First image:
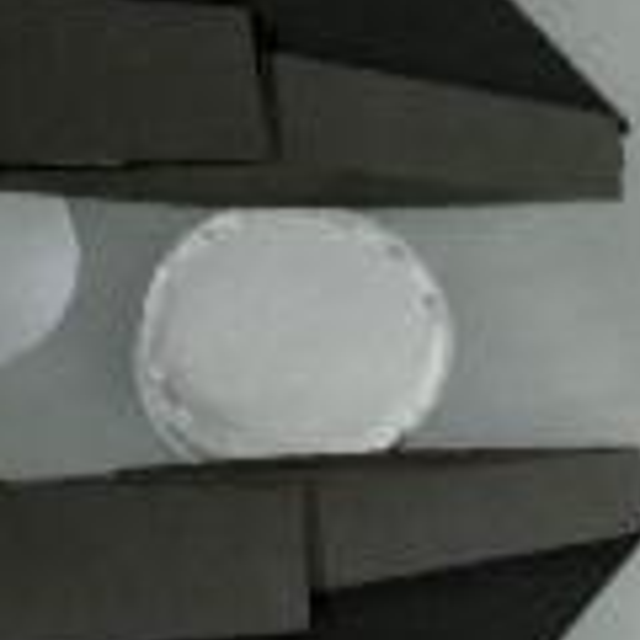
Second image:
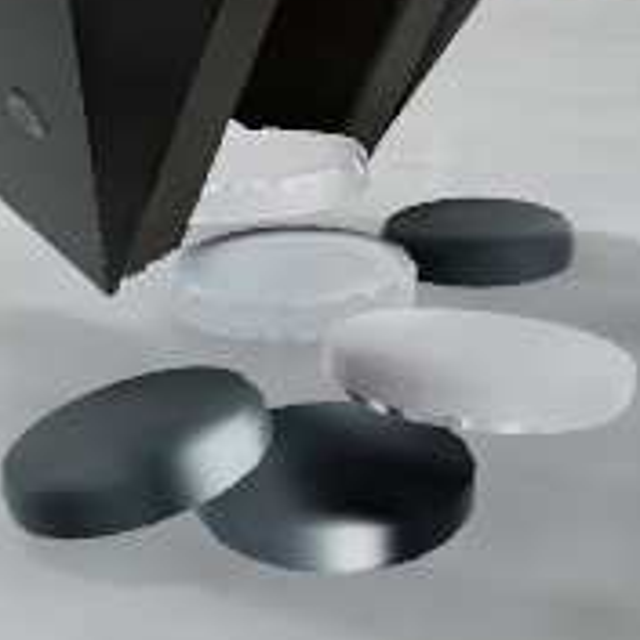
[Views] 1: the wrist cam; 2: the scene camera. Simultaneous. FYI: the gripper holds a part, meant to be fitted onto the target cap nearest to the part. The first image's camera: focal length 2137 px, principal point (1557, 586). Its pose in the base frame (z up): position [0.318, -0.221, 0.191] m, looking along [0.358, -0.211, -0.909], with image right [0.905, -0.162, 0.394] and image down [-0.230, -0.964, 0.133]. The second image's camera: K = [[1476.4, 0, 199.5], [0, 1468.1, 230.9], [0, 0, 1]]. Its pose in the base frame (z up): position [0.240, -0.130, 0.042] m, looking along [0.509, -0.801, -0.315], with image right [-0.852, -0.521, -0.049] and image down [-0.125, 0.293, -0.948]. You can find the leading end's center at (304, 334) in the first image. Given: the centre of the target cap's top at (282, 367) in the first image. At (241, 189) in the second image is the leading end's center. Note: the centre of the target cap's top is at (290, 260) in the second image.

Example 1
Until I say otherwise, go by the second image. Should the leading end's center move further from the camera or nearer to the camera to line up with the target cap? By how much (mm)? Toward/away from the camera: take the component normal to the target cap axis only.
0.6 mm further

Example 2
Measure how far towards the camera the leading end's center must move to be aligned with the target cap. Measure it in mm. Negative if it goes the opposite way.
-0.6

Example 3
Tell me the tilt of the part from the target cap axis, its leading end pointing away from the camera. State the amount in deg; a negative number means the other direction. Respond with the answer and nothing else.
-3

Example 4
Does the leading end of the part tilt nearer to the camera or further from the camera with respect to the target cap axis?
nearer

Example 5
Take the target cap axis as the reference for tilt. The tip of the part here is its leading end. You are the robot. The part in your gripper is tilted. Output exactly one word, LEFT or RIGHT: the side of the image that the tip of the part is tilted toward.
RIGHT

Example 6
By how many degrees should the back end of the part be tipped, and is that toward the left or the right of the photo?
2°, toward the right.

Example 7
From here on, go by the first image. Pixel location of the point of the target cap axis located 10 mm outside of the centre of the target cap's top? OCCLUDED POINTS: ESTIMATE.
(261, 373)

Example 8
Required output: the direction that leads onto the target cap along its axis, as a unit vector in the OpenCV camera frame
[-0.39, -0.13, 0.91]

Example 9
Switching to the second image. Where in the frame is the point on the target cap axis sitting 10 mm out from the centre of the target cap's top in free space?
(285, 135)

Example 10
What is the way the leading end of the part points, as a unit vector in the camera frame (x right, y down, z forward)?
[0.09, 0.96, 0.27]

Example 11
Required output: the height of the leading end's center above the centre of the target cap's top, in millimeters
6.1

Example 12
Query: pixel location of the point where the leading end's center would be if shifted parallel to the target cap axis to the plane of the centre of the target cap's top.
(244, 264)

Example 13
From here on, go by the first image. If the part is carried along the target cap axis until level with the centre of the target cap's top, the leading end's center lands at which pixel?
(315, 331)

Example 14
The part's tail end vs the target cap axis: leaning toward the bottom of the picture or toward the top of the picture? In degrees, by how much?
0°

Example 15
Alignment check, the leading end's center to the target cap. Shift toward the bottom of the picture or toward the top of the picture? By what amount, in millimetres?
2.7 mm down
